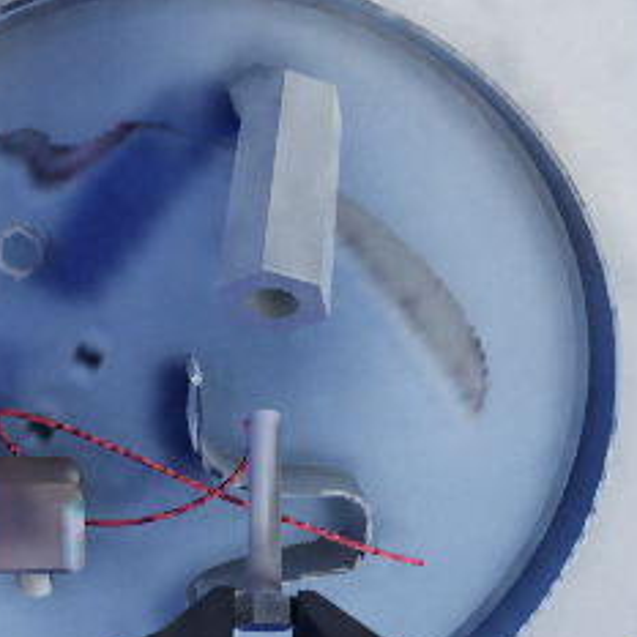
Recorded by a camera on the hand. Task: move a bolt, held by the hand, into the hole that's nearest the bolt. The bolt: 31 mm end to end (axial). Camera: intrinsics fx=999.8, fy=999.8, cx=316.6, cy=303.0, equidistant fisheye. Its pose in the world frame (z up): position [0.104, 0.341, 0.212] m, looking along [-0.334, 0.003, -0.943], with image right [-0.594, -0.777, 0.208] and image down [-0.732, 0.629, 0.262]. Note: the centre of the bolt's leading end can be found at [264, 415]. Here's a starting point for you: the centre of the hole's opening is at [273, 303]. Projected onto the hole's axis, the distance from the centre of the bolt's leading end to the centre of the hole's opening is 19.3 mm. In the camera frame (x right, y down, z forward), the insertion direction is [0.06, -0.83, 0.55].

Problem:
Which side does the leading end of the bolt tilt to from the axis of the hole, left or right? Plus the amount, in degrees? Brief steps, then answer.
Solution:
Leading end at [264, 415]
30 mm back along its center line: [264, 620]
If it were straight, that would be at [245, 614]
The difference has a component of 19.9 px right
At about 7.44 px/mm, that's 19.9 / 7.44 = 2.7 mm
Its rear end leans asin(2.7 / 30) = 5° that way, so its leading end points left
So: 5° left

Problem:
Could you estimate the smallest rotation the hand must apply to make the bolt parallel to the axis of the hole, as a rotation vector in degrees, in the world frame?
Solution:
[1, 7, -5]

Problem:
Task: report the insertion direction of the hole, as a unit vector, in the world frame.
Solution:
[0.39, -0.57, -0.72]

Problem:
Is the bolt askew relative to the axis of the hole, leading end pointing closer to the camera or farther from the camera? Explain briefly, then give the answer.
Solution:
If it were straight, the bolt would be seen about 63° from end-on
It's seen about 70° from end-on
Its rear end leans 70 - 63 = 7° farther from the camera, so its leading end points closer to the camera
So: Closer

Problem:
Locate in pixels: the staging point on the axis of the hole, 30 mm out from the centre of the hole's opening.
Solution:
[255, 481]

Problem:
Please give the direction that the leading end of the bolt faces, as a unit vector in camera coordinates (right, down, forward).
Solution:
[-0.02, -0.90, 0.44]

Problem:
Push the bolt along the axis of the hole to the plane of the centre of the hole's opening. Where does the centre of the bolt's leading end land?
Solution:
[275, 304]
